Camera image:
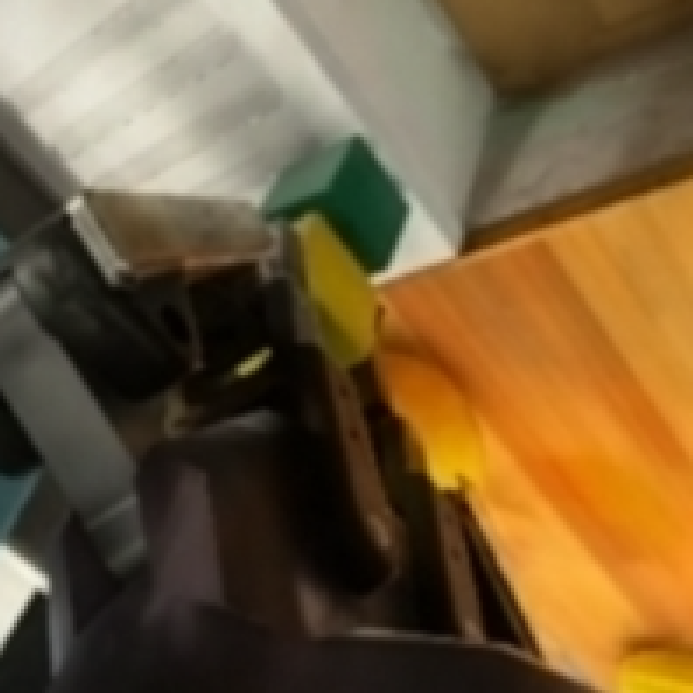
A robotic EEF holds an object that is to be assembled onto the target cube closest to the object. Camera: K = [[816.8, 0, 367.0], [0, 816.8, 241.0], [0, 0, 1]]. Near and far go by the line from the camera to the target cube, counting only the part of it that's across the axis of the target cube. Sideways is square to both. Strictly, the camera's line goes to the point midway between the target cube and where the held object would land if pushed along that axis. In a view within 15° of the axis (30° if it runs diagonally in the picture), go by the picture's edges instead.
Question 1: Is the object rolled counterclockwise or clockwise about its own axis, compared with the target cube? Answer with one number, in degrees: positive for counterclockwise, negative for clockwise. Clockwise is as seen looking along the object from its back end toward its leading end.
1
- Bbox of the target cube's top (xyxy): [245, 191, 389, 299]
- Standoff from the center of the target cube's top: 10.8 mm
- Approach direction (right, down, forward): [0.28, -0.63, 0.72]
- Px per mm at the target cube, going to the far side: 2.6
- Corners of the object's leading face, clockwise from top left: (224, 259), (317, 207), (381, 291), (290, 336)
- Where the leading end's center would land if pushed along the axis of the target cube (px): (316, 248)
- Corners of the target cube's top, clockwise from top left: (245, 224), (328, 191), (389, 274), (307, 299)
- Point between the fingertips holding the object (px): (302, 294)
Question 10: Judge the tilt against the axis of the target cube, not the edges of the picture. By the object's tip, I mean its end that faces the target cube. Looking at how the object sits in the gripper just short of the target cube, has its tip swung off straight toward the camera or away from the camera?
Its tip has swung 13° away from the camera.
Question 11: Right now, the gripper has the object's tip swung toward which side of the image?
Left
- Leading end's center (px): (303, 275)
